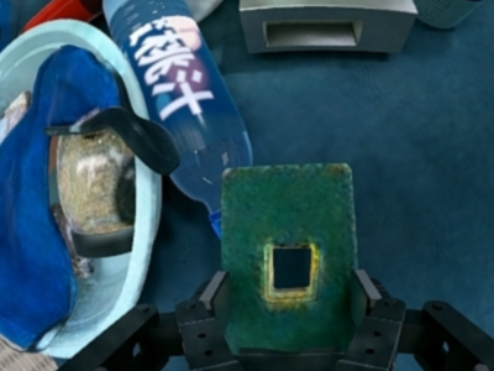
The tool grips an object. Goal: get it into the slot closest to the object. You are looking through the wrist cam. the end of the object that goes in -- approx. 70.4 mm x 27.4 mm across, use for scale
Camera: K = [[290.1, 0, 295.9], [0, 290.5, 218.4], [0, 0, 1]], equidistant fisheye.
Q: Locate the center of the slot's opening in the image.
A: (313, 32)
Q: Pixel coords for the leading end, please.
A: (287, 169)
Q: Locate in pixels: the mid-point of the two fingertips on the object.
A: (290, 289)
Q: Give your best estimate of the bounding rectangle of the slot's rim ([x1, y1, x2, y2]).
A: [262, 20, 364, 47]
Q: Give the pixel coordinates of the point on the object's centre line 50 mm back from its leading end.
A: (290, 258)
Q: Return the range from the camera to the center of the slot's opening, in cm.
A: 22.6 cm
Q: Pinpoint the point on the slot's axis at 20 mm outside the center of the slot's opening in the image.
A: (315, 51)
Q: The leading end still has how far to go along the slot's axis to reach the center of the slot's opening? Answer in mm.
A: 107.4 mm
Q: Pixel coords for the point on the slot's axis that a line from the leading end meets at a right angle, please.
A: (326, 168)
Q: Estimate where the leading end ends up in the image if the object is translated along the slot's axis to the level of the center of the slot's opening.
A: (281, 33)
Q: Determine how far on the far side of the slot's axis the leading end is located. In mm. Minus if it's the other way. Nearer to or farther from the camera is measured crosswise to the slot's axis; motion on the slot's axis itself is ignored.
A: -1.6
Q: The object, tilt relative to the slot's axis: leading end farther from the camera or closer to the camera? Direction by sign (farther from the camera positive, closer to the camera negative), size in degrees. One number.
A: -5
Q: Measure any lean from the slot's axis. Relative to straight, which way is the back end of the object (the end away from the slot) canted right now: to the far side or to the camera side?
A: Far side
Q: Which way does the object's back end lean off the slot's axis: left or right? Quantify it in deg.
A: left, 1°
